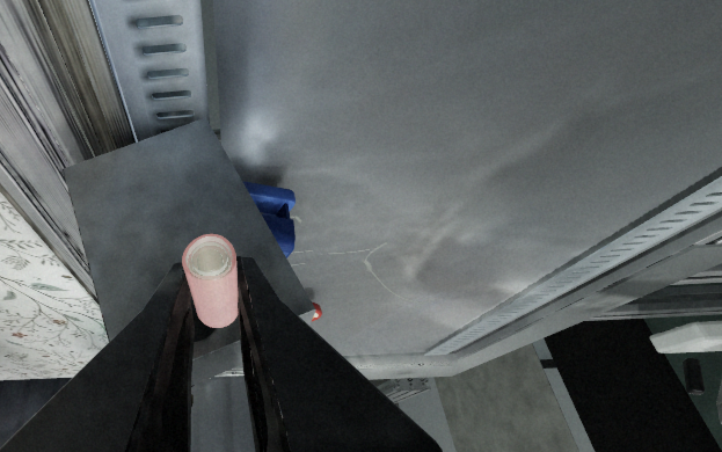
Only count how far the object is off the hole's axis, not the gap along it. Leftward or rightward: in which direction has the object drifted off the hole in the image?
Rightward
